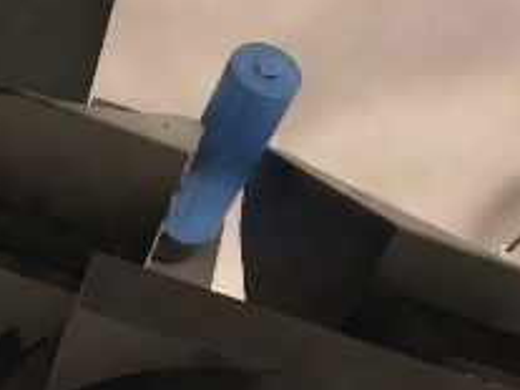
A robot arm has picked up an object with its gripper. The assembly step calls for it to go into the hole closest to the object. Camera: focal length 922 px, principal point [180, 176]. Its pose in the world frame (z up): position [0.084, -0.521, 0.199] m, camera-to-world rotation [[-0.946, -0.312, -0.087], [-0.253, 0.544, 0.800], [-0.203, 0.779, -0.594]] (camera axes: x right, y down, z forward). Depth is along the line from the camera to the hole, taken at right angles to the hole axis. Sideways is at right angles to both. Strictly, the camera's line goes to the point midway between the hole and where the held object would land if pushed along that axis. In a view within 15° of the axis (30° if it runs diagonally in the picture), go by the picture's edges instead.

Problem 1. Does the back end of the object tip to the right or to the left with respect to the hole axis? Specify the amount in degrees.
0.7 degrees right

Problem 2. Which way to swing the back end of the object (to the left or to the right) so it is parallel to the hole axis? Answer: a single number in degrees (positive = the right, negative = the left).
-0.7

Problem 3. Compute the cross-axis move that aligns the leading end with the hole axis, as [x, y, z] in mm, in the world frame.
[2.7, 0.0, -0.1]

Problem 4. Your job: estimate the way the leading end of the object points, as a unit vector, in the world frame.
[0.03, 1.00, 0.09]

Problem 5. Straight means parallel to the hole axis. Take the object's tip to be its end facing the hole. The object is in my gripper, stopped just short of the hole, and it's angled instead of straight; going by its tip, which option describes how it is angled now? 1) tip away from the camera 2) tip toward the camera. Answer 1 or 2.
2

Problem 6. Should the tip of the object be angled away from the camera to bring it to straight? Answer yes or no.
yes

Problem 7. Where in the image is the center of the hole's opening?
[166, 233]

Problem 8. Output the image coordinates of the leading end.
[186, 219]

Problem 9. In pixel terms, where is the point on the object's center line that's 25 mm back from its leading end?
[222, 151]

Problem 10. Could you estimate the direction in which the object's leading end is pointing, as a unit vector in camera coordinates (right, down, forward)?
[-0.30, 0.60, 0.74]

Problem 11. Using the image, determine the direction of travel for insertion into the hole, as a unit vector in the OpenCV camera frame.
[-0.25, 0.54, 0.80]

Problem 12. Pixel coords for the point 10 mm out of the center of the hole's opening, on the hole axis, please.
[177, 211]

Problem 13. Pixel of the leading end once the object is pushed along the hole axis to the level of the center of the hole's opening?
[177, 237]
